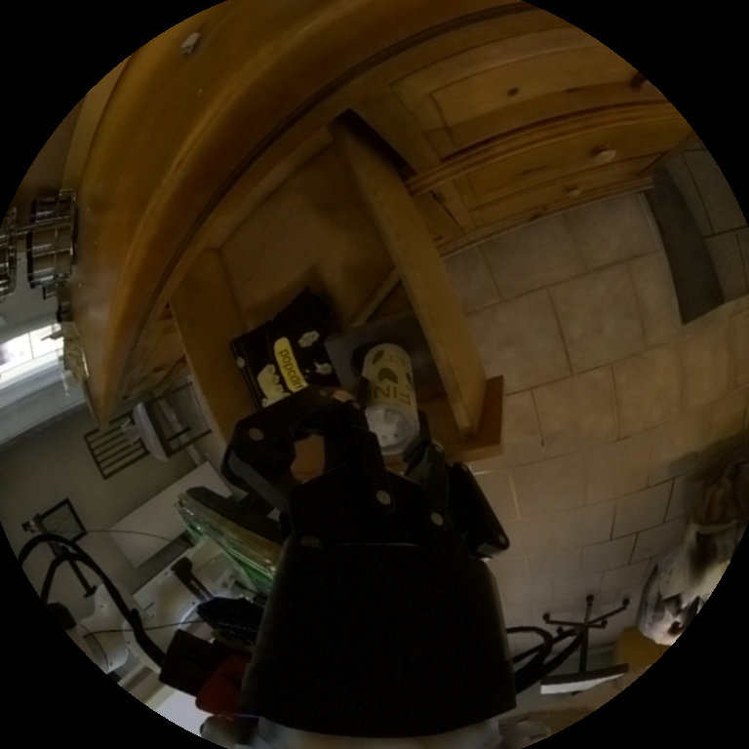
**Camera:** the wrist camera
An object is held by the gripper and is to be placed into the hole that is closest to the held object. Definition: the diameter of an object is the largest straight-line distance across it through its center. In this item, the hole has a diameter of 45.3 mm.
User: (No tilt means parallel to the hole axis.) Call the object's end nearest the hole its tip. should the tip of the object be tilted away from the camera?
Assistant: yes

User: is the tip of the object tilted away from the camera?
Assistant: no

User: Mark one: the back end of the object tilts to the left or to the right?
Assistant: right

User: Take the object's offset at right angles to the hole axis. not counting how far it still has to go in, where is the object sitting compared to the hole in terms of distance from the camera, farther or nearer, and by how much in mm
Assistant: nearer, 6.9 mm

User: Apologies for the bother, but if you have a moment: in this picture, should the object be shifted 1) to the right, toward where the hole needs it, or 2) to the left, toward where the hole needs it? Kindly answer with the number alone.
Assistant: 2

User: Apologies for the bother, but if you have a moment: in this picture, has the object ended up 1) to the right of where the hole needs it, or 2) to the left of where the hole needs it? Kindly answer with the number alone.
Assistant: 1
